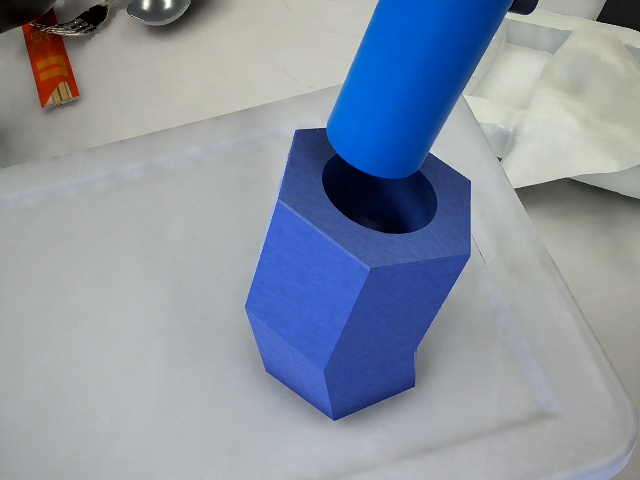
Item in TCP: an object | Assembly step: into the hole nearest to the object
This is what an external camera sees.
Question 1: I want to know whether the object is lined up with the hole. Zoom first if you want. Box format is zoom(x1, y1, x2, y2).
zoom(200, 0, 540, 340)
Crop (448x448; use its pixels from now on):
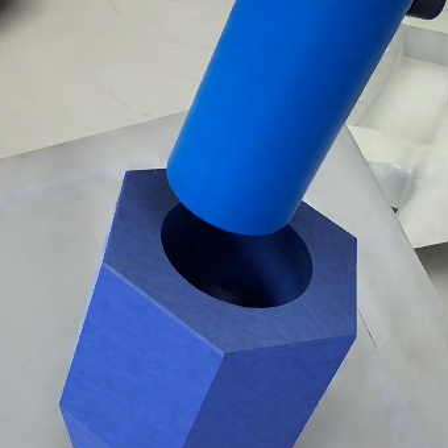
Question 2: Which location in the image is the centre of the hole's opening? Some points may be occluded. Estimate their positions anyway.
(237, 249)
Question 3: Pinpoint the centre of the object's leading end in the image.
(230, 187)
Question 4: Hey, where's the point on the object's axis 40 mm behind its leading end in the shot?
(305, 33)
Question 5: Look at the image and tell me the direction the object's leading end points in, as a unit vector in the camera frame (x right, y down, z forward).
[-0.31, 0.64, 0.70]
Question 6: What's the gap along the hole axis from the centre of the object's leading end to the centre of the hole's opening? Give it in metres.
0.0086 m
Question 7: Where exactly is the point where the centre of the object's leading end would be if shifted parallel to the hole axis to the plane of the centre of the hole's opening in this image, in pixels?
(218, 216)
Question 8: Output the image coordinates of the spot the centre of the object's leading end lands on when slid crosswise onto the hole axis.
(249, 220)
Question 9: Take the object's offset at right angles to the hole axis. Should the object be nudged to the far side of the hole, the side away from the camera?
No
